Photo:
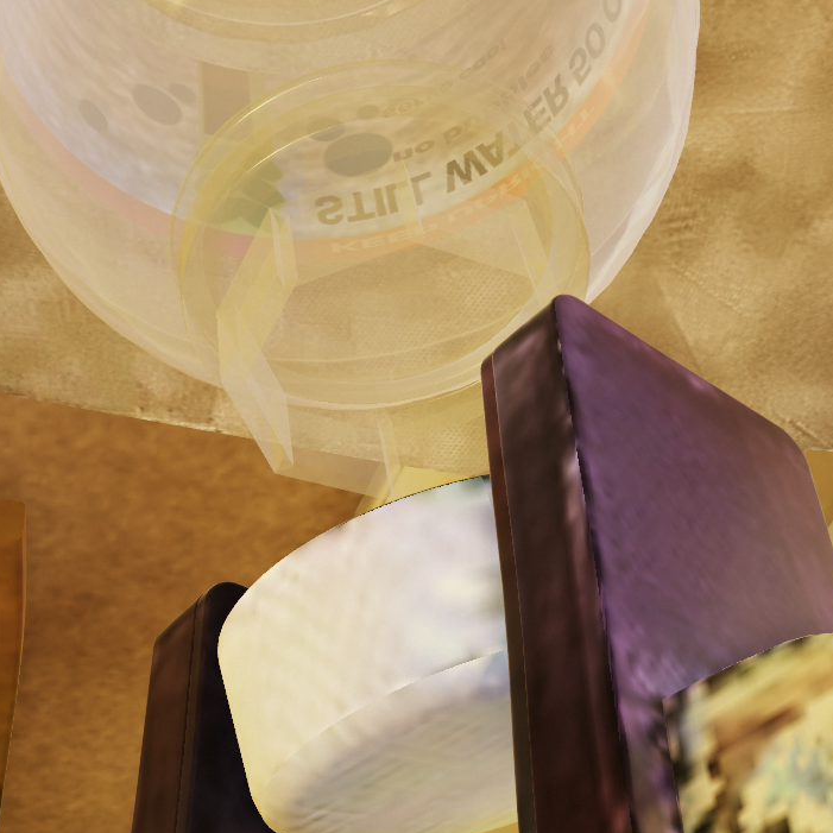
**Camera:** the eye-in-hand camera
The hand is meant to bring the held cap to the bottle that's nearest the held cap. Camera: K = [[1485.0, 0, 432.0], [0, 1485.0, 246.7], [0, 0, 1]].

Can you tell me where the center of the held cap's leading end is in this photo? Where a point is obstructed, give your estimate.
(448, 594)

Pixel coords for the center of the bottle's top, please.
(406, 373)

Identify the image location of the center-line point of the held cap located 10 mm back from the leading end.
(497, 747)

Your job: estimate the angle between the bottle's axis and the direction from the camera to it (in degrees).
42°

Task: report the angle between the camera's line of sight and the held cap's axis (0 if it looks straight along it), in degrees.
66°

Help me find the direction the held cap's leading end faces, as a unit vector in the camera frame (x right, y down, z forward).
[-0.28, -0.76, 0.59]

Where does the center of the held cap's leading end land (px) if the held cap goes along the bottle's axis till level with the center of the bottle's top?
(420, 458)

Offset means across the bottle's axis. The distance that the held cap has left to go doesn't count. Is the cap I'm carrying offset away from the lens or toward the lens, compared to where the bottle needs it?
It's offset away from the lens.

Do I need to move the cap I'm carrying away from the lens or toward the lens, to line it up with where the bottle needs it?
I need to move it toward the lens.

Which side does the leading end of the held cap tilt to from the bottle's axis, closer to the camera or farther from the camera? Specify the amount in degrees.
Closer, 16°

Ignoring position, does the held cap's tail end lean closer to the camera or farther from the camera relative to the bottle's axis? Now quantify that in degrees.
Farther, 16°

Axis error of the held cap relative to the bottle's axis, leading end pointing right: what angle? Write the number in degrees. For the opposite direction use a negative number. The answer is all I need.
-6

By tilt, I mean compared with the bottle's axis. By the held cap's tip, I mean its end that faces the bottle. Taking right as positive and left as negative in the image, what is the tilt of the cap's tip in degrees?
-6°
